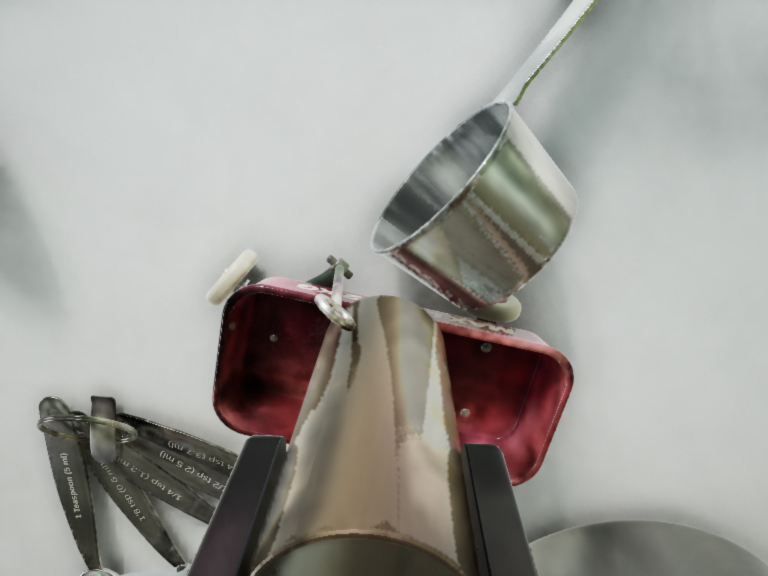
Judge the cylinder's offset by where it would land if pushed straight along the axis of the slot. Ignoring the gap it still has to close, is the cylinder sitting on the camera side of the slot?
Yes

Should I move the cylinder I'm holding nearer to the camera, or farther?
I should move it farther.

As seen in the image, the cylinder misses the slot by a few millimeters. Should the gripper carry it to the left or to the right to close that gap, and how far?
To the right, 2 mm

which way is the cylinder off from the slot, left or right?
left
